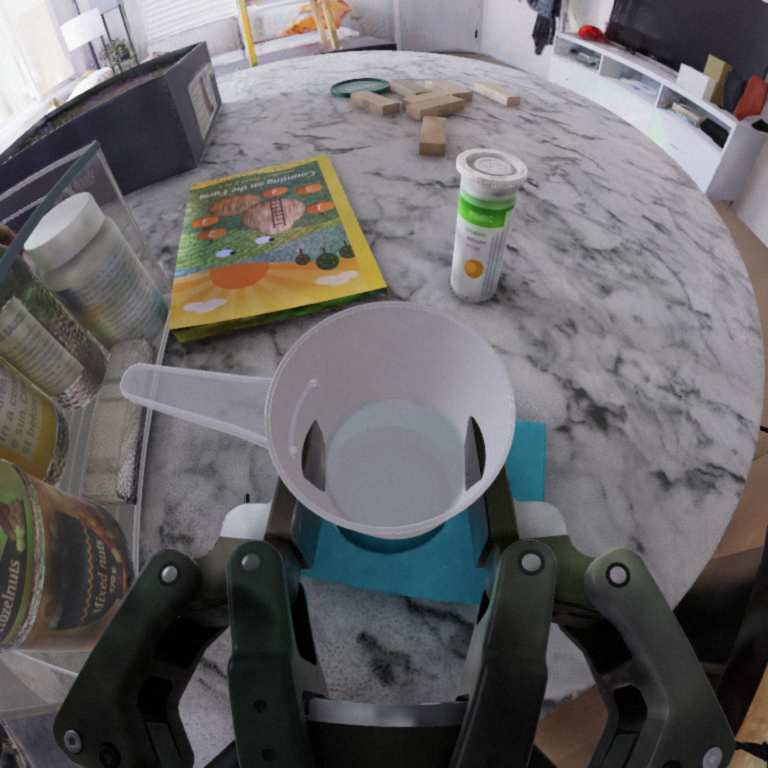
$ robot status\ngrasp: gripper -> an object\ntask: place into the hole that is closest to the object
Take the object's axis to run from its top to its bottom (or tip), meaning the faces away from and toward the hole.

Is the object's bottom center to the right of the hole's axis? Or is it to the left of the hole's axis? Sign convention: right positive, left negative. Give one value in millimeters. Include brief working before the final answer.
Bottom at (395, 464), hole at (389, 487)
Gap along the axis ≈ 28.8 mm
Pushed straight in, it lands at (396, 488)
Its miss has a component of 7.5 px right
Scale that way ≈ 2.75 px/mm
Offset = 7.5 / 2.75 = 2.7 mm
So: 2.7
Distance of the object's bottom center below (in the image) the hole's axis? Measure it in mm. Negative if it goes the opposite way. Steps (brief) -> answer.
Bottom at (395, 464), hole at (389, 487)
Gap along the axis ≈ 28.8 mm
Pushed straight in, it lands at (396, 488)
Its miss has a component of 1.5 px toward the bottom of the picture
Scale that way ≈ 2.63 px/mm
Offset = 1.5 / 2.63 = 0.6 mm
So: 0.6
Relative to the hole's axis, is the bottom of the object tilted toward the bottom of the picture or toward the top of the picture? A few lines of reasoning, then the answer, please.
Bottom at (395, 464)
30 mm back along its center line: (391, 433)
If it were straight, that would be at (393, 422)
The difference has a component of 10.6 px toward the bottom of the picture
At about 4.11 px/mm, that's 10.6 / 4.11 = 2.6 mm
Its top leans asin(2.6 / 30) = 5° that way, so its bottom points toward the top of the picture
So: Up
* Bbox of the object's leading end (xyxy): [321, 395, 469, 538]
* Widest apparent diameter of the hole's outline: 134 px
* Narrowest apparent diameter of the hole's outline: 127 px
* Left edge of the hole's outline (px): (322, 487)
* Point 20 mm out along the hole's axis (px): (387, 471)
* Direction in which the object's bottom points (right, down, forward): [0.06, 0.42, 0.90]
